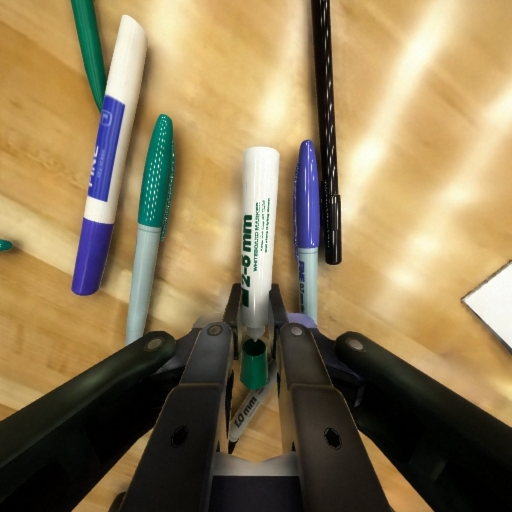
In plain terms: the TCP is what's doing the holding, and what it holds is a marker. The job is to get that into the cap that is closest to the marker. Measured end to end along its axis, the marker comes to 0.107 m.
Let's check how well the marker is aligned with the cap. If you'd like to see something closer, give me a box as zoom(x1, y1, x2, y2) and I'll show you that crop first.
zoom(200, 270, 300, 370)
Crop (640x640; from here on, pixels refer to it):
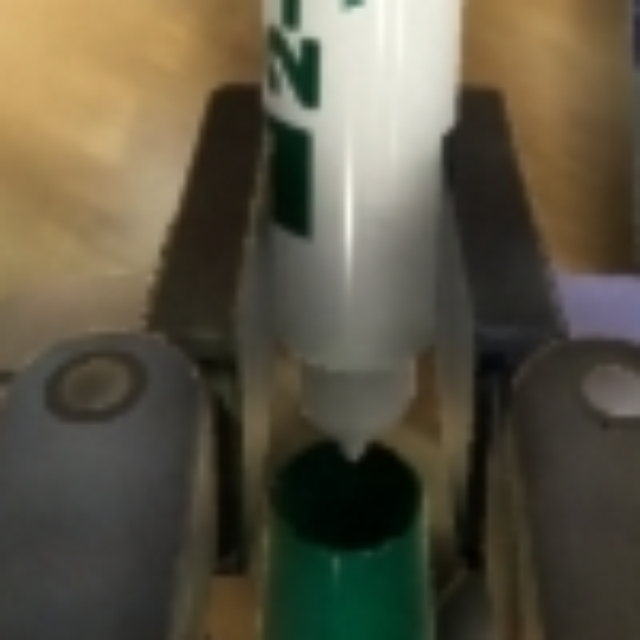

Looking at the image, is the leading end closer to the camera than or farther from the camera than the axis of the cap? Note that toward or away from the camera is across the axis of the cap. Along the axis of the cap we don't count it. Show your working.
Leading end at (352, 456), cap at (347, 492)
Gap along the axis ≈ 2.6 mm
Pushed straight in, it lands at (352, 478)
Its miss has a component of 13.6 px farther from the camera
Scale that way ≈ 7.7 px/mm
Offset = 13.6 / 7.7 = 1.8 mm
Answer: farther

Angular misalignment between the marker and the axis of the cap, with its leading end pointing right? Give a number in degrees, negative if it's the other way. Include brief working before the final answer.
Leading end at (352, 456)
30 mm back along its center line: (362, 182)
If it were straight, that would be at (360, 181)
The difference has a component of 2.2 px right
At about 10.72 px/mm, that's 2.2 / 10.72 = 0.2 mm
Its tail end leans asin(0.2 / 30) = 0° that way
Answer: 0

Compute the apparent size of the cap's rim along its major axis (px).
142

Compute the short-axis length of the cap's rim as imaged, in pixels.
110

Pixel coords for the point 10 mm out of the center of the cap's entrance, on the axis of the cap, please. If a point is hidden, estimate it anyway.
(349, 404)

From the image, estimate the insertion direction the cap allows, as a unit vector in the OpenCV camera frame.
[-0.03, 0.97, 0.22]

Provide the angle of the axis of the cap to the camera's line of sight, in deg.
48

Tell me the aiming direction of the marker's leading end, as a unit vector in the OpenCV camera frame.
[-0.03, 0.97, 0.23]
